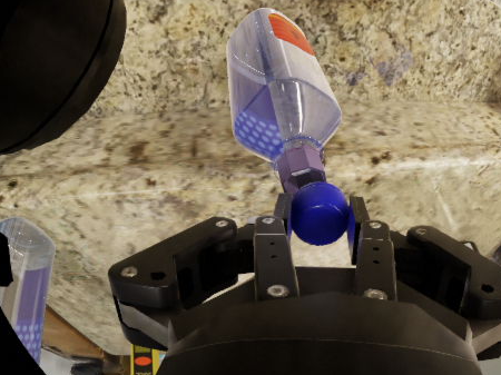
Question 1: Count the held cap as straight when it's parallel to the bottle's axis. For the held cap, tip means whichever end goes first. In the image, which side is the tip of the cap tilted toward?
Right
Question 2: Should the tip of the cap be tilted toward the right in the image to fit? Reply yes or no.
no
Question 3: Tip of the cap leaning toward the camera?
No
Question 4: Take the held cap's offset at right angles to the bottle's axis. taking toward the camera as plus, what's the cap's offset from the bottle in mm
-9.5 mm
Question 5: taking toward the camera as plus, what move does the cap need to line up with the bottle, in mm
+9.5 mm
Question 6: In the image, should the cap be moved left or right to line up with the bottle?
Left
